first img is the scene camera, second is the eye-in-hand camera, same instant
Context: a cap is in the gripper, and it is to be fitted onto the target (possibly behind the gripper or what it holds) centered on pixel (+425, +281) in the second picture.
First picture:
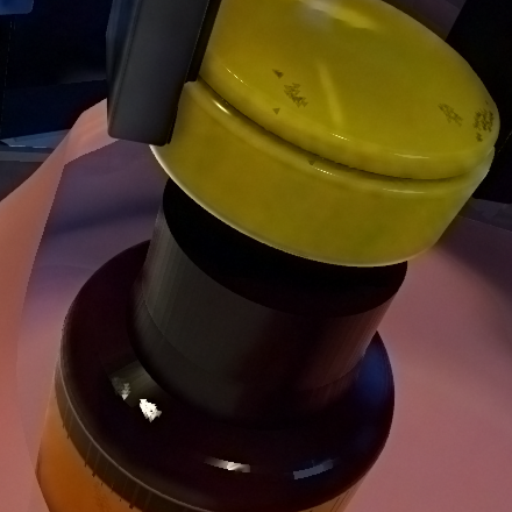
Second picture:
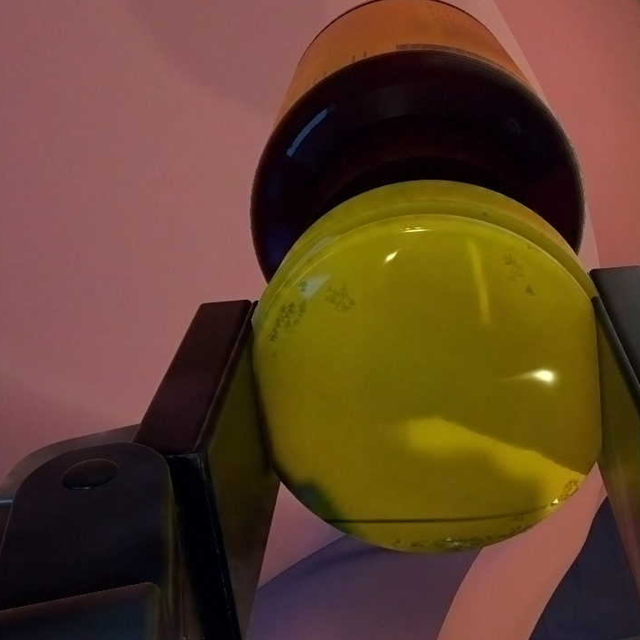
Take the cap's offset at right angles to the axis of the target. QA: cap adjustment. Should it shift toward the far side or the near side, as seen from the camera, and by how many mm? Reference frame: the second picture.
Near side, 5.1 mm

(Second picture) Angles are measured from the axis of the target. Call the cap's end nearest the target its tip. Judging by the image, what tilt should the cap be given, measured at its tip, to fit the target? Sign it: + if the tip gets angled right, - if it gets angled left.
-3°

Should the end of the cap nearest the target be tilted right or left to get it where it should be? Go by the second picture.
left

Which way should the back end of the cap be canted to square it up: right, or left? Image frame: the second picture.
It should be canted right.
